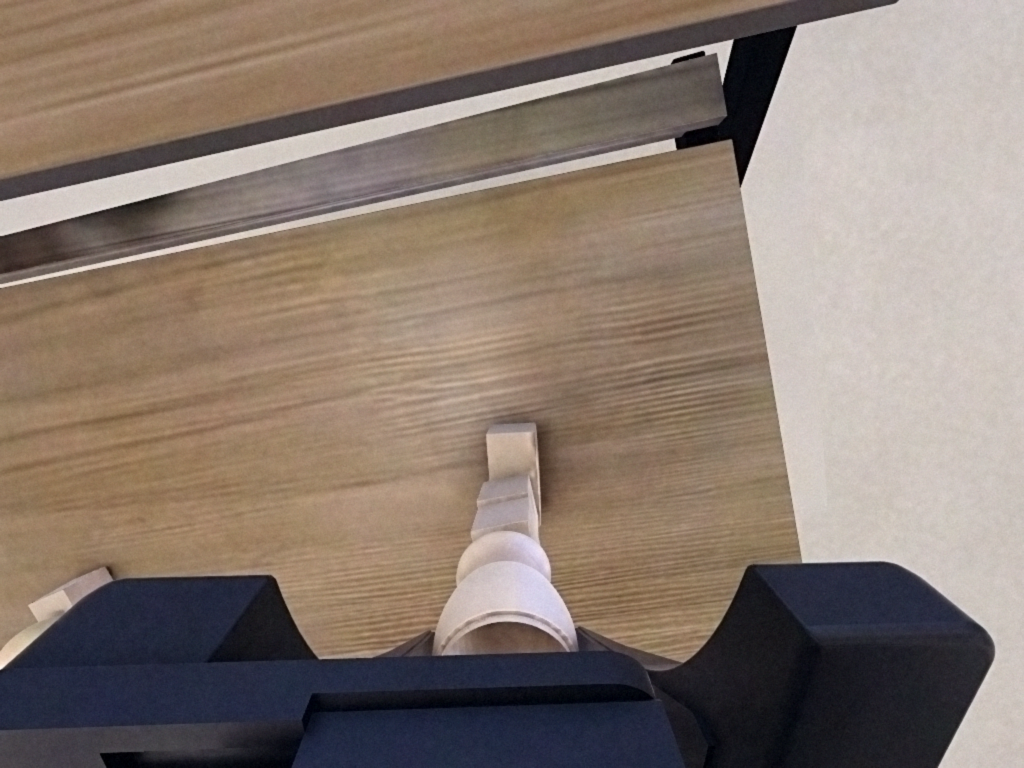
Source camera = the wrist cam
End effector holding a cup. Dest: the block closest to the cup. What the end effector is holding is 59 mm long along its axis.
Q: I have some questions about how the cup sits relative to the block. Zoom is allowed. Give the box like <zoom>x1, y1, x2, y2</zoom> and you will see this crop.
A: <zoom>400, 490, 600, 690</zoom>
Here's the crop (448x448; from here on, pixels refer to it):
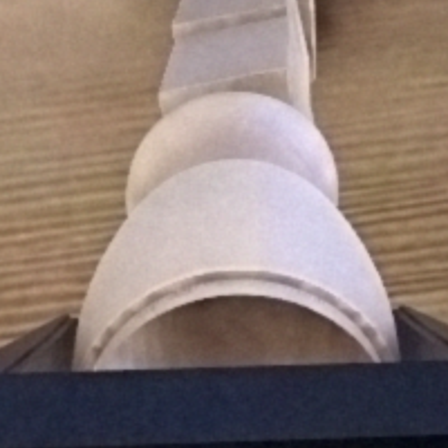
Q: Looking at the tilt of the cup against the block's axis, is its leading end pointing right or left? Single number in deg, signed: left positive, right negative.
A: 5
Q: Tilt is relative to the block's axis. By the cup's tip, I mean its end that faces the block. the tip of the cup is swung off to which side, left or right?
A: left
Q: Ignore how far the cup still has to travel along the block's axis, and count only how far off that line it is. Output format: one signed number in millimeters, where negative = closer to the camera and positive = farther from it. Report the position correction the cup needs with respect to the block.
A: 2.7
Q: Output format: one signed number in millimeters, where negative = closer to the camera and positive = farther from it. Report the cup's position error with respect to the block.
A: -2.7
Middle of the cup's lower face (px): (232, 190)
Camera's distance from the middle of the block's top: 22.3 cm
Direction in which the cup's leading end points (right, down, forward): [-0.03, -0.12, 0.99]
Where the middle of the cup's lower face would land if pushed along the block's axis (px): (239, 134)
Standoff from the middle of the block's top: 20.7 mm
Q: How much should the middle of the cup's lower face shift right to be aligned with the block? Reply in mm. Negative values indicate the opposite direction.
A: -0.4
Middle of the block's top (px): (236, 145)
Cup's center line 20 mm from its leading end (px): (234, 254)
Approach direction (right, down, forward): [0.05, -0.14, 0.99]
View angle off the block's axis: 30°
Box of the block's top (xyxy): [154, 69, 317, 219]
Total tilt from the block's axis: 5°
